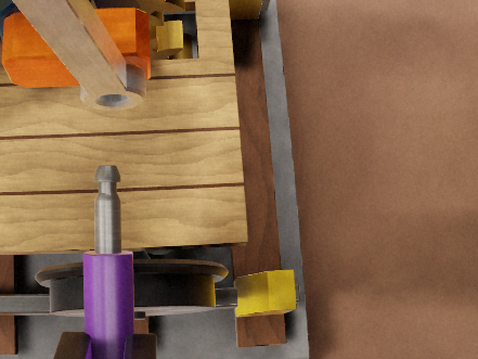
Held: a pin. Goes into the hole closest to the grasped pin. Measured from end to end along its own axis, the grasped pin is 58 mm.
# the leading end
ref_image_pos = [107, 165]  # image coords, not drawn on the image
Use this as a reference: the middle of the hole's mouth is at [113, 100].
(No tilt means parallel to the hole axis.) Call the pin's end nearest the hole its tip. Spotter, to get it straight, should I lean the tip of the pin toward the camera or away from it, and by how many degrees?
Away from the camera, 13°

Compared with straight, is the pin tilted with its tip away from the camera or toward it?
It's tilted with its tip toward the camera.

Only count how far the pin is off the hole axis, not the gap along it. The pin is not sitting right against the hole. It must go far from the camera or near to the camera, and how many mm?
Near to the camera, by 3.5 mm.

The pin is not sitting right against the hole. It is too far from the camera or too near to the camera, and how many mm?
Too far from the camera, by 3.5 mm.

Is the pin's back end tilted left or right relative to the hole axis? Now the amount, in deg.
1° left

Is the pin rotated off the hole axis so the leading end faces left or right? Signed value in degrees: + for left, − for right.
-1

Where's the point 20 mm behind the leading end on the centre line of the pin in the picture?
[108, 253]

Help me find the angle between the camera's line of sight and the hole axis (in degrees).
71

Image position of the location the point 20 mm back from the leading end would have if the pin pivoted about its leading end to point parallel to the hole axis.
[109, 253]

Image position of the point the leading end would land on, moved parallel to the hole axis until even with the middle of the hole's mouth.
[106, 105]

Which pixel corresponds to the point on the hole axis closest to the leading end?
[114, 161]
